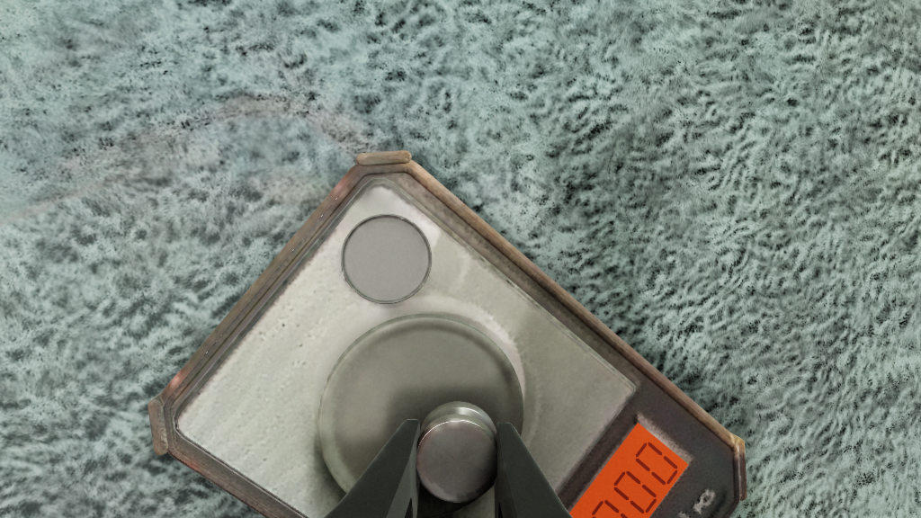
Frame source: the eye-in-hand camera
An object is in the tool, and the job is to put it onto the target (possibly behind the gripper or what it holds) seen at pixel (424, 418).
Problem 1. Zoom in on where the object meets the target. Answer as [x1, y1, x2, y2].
[260, 48, 730, 518]
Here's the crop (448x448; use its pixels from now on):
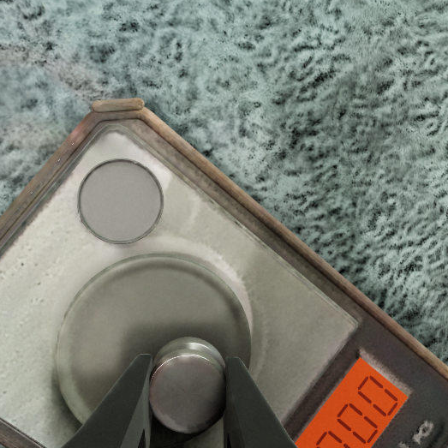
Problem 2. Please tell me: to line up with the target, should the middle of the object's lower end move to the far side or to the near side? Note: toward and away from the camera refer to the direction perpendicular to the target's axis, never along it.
Near side
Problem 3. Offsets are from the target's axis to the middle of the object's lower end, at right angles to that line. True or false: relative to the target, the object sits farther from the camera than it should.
True
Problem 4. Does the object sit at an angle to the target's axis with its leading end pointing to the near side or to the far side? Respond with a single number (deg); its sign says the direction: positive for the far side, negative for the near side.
5.1
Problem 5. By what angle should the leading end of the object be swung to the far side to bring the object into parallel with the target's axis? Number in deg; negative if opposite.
-5.1
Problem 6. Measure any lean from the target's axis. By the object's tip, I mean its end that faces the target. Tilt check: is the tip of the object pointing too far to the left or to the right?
right
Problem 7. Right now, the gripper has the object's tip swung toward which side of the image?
Right
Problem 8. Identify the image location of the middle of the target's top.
[156, 353]
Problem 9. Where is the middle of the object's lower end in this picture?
[188, 372]
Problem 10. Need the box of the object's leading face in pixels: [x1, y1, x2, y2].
[151, 336, 225, 409]
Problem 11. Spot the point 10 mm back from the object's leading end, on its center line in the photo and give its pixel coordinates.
[187, 392]
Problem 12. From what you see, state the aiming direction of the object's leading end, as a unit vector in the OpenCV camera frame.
[0.02, -0.05, 1.00]
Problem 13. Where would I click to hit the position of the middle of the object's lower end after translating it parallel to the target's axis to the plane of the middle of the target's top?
[186, 366]
